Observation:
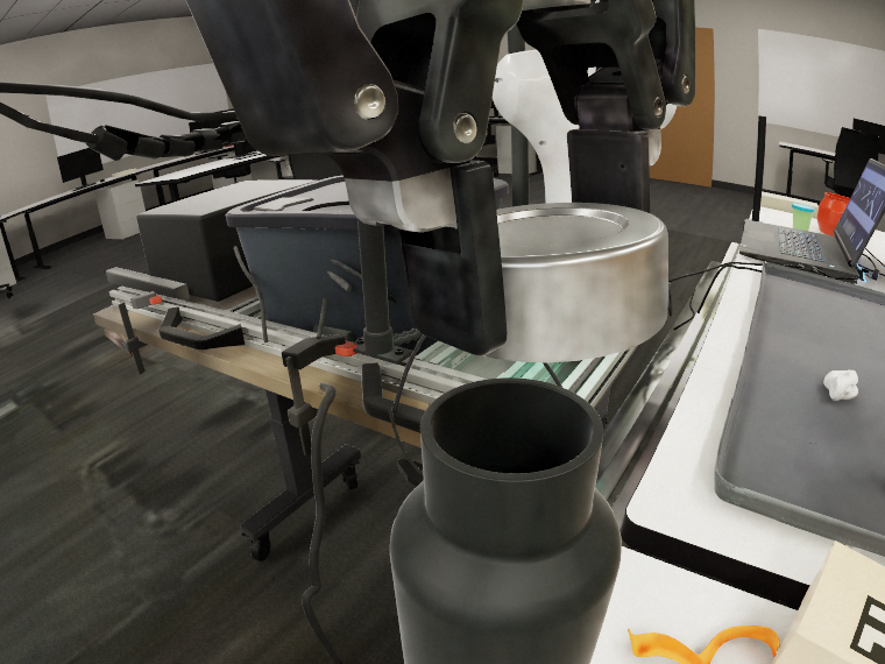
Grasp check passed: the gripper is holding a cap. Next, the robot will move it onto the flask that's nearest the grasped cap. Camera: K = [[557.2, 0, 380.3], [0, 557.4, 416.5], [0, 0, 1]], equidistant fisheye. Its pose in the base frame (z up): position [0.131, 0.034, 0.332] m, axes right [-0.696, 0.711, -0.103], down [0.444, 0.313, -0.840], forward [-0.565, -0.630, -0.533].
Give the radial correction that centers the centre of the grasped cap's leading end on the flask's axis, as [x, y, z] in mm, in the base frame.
[9.7, -5.2, 0.0]
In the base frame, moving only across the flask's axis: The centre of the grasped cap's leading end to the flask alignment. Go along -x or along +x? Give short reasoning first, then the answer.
Move right ≈ -9.3 mm, along [-0.50, 0.87, 0.00]
Move to the far side ≈ -5.8 mm, along [-0.87, -0.50, 0.00]
x: -9.3 × -0.5 + -5.8 × -0.87 = 9.7 mm
Answer: +x
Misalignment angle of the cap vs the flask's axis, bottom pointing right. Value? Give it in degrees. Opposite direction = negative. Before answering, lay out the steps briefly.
Bottom at (552, 311)
20 mm back along its center line: (545, 232)
If it were straight, that would be at (553, 232)
The difference has a component of 8.1 px left
At about 4.29 px/mm, that's 8.1 / 4.29 = 1.9 mm
Its tail end leans asin(1.9 / 20) = 5° that way, so its bottom points right
Answer: 5
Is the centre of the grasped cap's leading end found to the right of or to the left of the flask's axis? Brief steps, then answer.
Bottom at (552, 311), flask at (512, 422)
Gap along the axis ≈ 28.8 mm
Pushed straight on, it lands at (547, 411)
Its miss has a component of 34.9 px right
Scale that way ≈ 3.74 px/mm
Offset = 34.9 / 3.74 = 9.3 mm
Answer: Right
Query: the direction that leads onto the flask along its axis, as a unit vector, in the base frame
[0.00, 0.00, -1.00]
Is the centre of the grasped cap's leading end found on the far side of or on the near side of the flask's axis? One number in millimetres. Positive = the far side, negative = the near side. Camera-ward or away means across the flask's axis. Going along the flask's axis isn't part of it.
5.8
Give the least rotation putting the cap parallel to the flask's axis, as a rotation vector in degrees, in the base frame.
[-5, -2, 0]
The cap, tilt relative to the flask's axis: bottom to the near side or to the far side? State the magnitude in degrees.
1 deg to the near side
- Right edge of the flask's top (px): (604, 426)
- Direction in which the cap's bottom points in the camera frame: [0.19, 0.85, 0.50]
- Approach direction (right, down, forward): [0.10, 0.84, 0.53]
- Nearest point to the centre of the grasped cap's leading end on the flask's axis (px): (513, 319)
